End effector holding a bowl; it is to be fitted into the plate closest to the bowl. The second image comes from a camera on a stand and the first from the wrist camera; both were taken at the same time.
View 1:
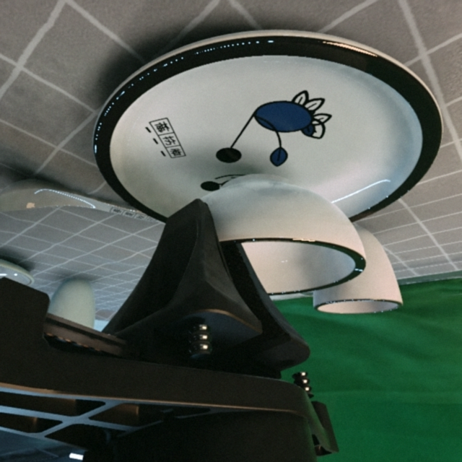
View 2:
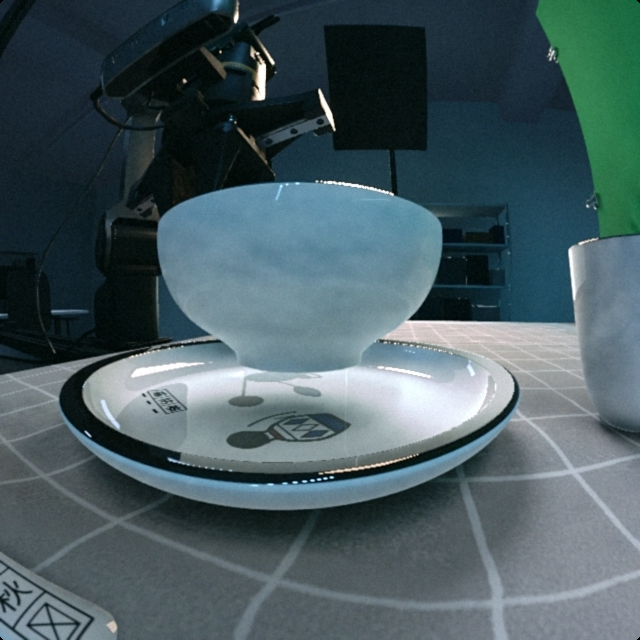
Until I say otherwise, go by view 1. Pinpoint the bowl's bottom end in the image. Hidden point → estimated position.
(257, 195)
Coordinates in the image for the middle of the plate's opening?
(258, 182)
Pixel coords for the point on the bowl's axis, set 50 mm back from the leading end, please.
(261, 271)
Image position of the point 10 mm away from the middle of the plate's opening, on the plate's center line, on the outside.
(259, 197)
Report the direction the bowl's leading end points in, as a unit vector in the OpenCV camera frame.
[-0.01, -0.92, 0.40]
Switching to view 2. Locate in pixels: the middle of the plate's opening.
(286, 361)
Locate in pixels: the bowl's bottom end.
(299, 360)
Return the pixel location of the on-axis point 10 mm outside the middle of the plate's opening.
(285, 338)
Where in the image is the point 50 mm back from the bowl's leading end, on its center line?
(300, 239)
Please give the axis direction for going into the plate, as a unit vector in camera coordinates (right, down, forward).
[0.00, 1.00, 0.07]
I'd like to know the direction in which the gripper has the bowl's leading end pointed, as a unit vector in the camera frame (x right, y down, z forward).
[-0.01, 1.00, 0.04]
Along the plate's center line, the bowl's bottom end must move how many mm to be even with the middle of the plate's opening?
2.1 mm
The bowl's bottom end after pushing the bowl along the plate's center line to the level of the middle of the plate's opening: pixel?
(299, 365)
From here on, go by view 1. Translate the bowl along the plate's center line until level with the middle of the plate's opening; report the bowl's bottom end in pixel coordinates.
(257, 192)
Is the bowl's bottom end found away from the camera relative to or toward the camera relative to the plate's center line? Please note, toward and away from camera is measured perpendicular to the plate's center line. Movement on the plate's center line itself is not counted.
away
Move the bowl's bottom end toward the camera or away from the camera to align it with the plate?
toward
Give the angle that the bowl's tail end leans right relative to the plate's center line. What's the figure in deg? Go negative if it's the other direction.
1
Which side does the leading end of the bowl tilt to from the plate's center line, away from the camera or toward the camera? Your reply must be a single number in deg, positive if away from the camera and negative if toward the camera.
1
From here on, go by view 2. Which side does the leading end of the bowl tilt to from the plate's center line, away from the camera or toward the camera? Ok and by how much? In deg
toward, 1 degree
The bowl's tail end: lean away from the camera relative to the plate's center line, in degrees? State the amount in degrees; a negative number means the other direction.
1
